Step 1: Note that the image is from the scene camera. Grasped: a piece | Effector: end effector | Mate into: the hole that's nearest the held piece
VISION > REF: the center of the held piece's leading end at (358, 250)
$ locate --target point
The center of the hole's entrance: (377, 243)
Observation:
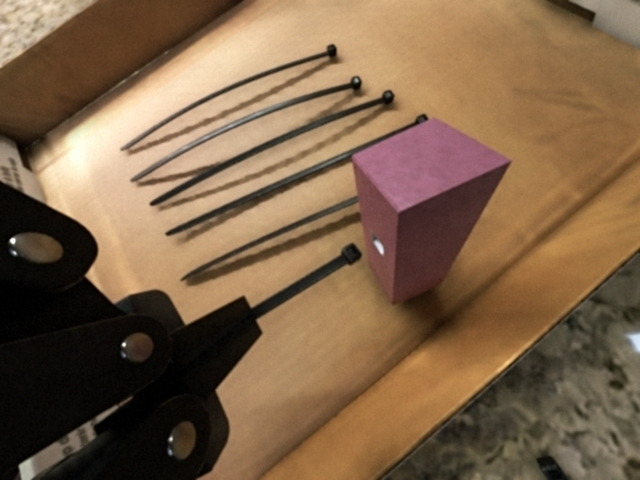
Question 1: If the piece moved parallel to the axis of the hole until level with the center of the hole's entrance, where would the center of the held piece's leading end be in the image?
(372, 243)

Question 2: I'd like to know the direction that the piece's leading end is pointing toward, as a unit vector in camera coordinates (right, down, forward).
[0.87, -0.48, 0.14]

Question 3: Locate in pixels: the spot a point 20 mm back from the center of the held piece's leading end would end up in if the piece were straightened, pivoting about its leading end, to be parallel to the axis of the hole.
(314, 269)

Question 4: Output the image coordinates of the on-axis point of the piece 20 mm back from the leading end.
(316, 274)

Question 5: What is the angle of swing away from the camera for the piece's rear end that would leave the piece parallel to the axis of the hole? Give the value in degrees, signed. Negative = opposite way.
8

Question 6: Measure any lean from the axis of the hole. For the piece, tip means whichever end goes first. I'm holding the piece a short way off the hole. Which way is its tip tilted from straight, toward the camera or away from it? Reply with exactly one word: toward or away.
away

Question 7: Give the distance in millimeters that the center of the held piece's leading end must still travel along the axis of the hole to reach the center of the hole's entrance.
6.8 mm

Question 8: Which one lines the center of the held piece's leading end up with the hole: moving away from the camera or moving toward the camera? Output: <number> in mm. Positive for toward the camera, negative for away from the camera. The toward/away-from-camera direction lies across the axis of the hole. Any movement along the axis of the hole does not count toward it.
7.6

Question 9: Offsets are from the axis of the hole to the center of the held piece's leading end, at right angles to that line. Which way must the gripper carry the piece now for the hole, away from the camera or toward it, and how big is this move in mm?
Toward the camera, 7.6 mm.

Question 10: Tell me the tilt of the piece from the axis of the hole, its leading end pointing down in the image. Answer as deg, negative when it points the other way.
-6

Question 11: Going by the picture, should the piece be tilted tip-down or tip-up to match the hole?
tip-down

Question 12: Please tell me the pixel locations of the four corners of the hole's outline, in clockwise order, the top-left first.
(371, 230), (383, 247), (383, 256), (372, 240)

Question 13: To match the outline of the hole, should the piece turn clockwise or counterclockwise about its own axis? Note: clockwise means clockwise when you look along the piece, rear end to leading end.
Counterclockwise

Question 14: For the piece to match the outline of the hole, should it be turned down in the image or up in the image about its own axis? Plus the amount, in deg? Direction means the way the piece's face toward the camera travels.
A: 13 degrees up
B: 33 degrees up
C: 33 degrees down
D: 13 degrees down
A

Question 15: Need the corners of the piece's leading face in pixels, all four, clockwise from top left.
(353, 240), (363, 254), (362, 259), (352, 245)

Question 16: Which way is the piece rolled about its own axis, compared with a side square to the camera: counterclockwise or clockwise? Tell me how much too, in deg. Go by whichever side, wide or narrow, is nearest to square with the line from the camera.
16 degrees counterclockwise
